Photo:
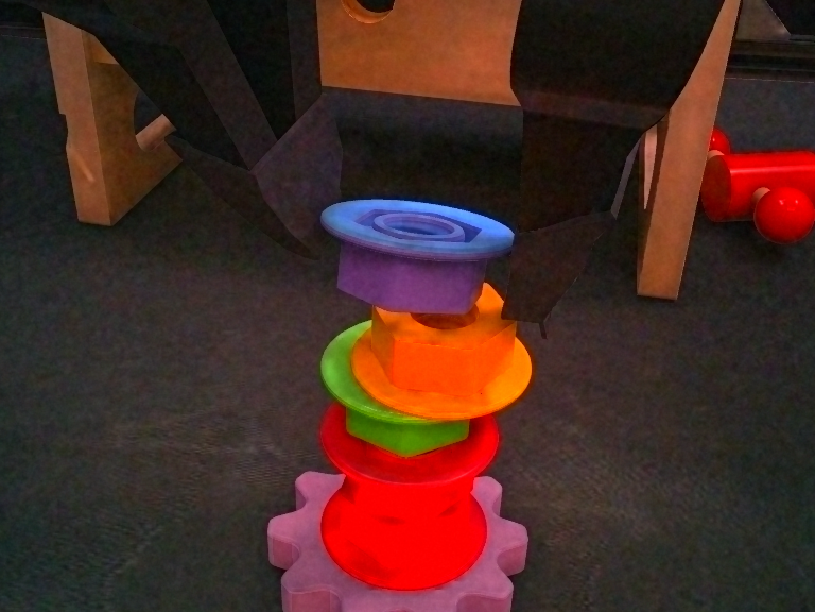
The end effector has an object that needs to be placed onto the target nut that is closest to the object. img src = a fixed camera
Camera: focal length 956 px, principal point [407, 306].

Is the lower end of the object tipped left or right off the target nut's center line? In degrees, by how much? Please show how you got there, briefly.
Lower end at [410, 290]
10 mm back along its center line: [417, 237]
If it were straight, that would be at [412, 241]
The difference has a component of 4.4 px right
At about 5.69 px/mm, that's 4.4 / 5.69 = 0.8 mm
Its top leans asin(0.8 / 10) = 5° that way, so its lower end points left
Answer: left, 5°
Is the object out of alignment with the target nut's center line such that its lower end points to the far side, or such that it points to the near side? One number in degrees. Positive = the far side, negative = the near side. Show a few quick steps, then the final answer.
If it were straight, the object would be seen about 59° from end-on
It's seen about 72° from end-on
Its top leans 72 - 59 = 13° to the far side, so its lower end points to the near side
Answer: -13
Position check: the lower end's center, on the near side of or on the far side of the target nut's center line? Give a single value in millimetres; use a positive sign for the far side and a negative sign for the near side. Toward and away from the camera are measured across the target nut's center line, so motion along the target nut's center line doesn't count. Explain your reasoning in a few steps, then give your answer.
Lower end at [410, 290], target nut at [444, 309]
Gap along the axis ≈ 4.4 mm
Pushed straight on, it lands at [409, 311]
Its miss has a component of 4.2 px to the near side
Scale that way ≈ 2.88 px/mm
Offset = 4.2 / 2.88 = 1.5 mm
Answer: -1.5
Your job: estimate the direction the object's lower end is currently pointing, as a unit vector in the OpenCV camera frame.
[-0.12, 0.94, 0.32]
